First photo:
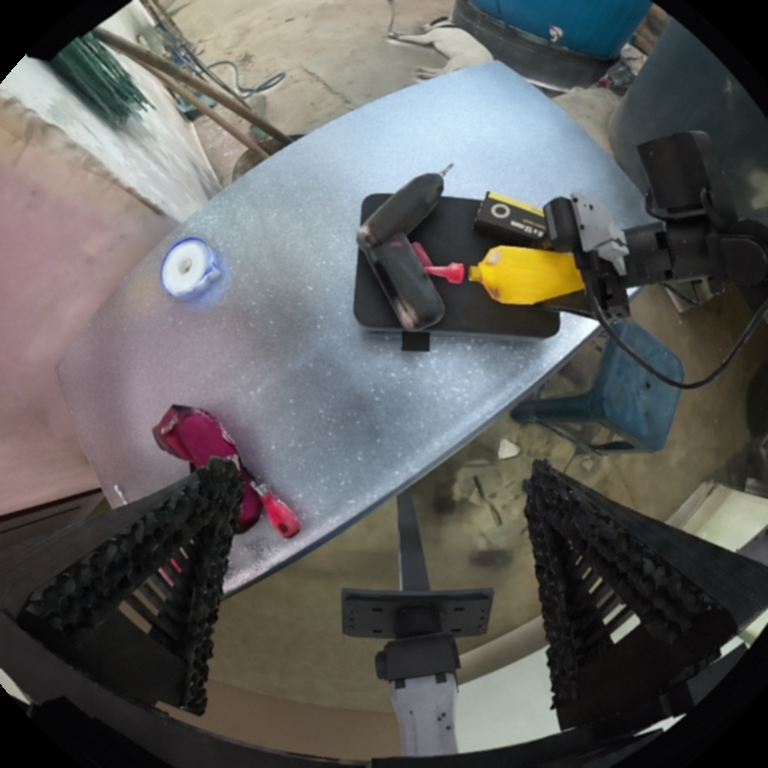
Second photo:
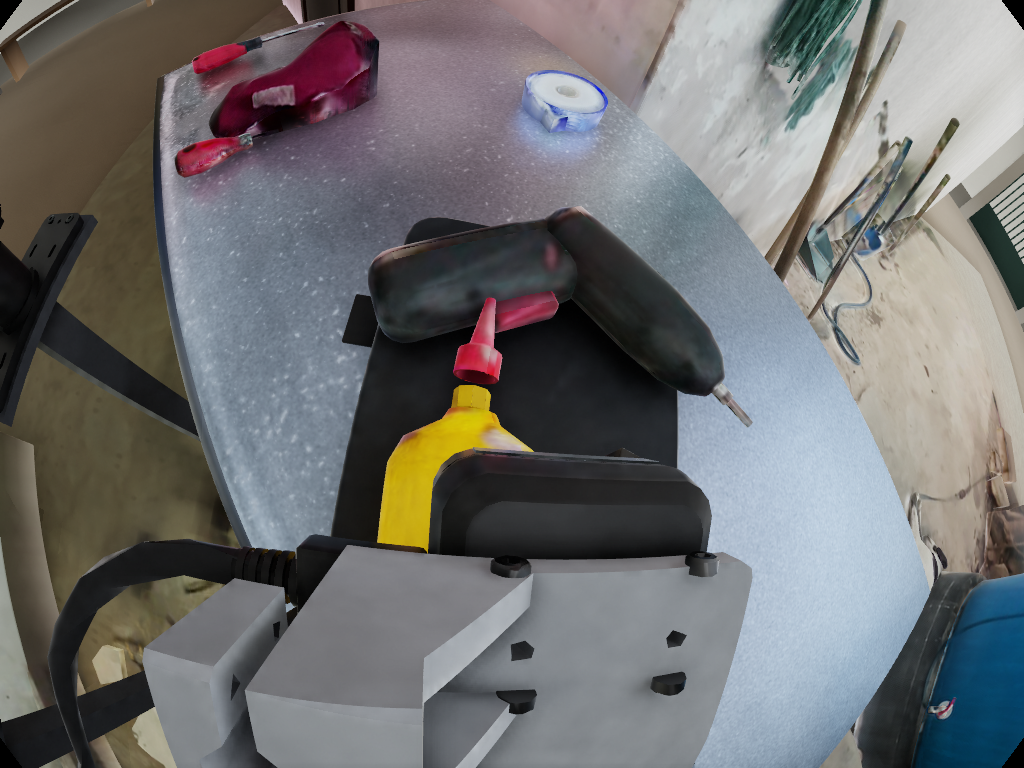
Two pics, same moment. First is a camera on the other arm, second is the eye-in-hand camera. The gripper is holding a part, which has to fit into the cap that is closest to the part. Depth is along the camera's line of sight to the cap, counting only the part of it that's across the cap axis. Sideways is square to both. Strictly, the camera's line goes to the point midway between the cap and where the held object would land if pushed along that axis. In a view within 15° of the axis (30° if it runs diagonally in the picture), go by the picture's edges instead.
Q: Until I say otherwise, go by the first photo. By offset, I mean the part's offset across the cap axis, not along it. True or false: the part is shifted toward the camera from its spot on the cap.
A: True
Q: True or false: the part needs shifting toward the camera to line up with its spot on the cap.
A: False
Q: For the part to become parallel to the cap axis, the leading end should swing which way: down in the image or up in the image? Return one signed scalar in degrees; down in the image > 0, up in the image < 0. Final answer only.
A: -6.8
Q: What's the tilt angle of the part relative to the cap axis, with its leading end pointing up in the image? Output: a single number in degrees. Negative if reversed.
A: -6.8
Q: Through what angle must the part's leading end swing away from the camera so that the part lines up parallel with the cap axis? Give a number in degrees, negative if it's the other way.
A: -5.3
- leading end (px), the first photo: (470, 273)
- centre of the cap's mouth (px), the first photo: (460, 273)
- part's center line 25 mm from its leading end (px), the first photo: (493, 274)
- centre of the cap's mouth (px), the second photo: (475, 376)
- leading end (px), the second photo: (472, 392)
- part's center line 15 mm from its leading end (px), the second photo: (468, 426)
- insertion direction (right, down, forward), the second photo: [0.18, -0.94, 0.29]
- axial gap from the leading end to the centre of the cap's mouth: 9 mm
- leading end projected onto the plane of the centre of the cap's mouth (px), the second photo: (476, 372)
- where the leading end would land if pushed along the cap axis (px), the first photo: (462, 272)
